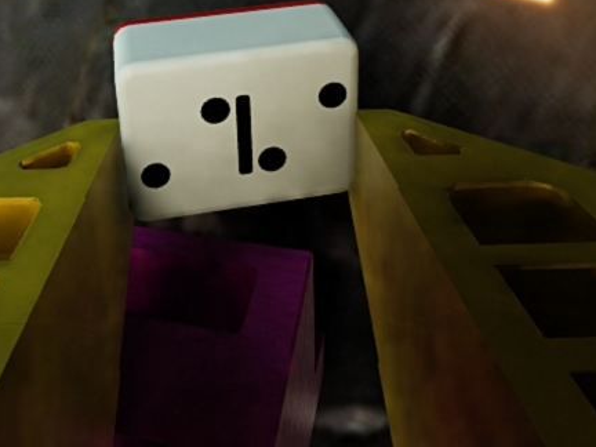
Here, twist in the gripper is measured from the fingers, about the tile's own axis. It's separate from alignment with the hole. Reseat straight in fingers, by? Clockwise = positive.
+9.3°
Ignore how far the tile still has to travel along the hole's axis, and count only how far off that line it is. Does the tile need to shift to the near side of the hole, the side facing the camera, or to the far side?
far
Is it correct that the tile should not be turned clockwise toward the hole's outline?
No
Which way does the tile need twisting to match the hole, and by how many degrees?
Clockwise, 23.8°
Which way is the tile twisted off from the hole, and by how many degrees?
Counterclockwise, 23.8°
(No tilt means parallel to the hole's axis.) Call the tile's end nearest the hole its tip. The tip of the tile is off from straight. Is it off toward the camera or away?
away
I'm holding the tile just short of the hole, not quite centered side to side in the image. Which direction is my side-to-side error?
Rightward.
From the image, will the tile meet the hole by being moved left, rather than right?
Yes
